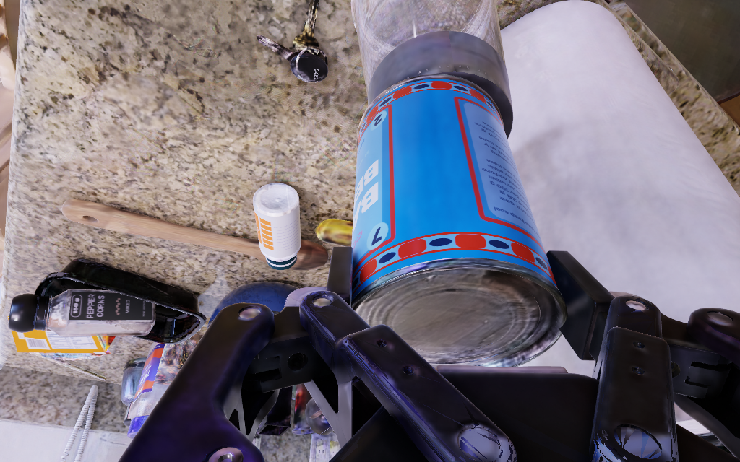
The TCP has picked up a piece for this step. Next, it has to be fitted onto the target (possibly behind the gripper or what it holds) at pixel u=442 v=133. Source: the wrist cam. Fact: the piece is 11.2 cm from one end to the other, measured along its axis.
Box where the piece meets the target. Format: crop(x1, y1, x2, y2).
crop(180, 0, 590, 410)
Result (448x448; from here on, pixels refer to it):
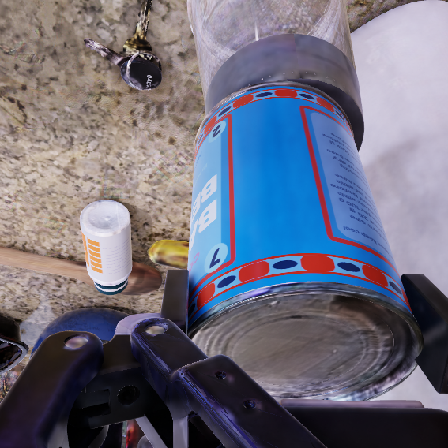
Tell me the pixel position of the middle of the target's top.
(287, 146)
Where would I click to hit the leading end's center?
(272, 154)
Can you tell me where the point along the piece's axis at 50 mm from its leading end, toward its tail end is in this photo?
(281, 228)
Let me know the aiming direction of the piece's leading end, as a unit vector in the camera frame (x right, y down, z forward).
[0.02, -0.73, 0.68]
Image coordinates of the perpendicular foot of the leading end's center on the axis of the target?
(288, 153)
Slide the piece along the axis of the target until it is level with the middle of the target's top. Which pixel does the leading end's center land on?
(271, 147)
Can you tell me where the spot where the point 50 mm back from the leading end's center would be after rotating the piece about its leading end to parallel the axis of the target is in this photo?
(282, 236)
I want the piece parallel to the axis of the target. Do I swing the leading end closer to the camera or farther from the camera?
closer
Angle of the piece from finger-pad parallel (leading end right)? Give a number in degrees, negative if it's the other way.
1
